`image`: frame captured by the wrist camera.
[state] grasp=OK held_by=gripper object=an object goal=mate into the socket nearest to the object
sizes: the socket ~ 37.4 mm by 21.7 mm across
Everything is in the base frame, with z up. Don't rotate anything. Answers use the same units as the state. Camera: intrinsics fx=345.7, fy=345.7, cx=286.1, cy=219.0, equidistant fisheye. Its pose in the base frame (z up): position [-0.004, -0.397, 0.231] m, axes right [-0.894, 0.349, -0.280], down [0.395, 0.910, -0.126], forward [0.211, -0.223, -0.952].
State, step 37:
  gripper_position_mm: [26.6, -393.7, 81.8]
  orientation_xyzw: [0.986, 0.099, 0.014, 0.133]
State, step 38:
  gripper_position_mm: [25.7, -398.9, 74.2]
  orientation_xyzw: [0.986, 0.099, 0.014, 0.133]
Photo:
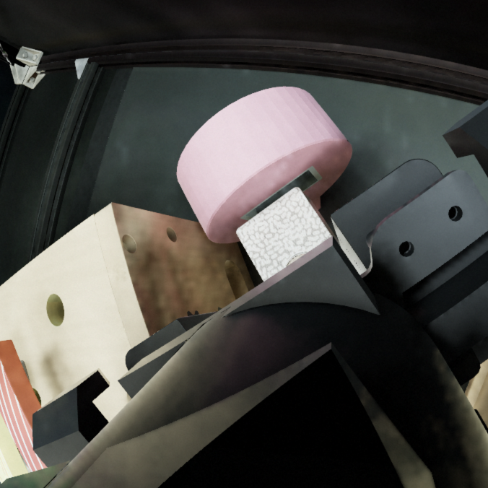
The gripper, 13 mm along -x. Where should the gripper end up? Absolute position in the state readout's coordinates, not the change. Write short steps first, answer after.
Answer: Now at [25.7, -398.9, 74.2]
Move by [-13.0, 0.0, 0.0]
x: 25.7 - 13.0 = 12.7
y: -398.9 + 0.0 = -398.9
z: 74.2 + 0.0 = 74.2
So: [12.7, -398.9, 74.2]
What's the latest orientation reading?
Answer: [0.986, 0.099, 0.014, 0.133]
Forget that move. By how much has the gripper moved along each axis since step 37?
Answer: [-0.9, -5.2, -7.6]
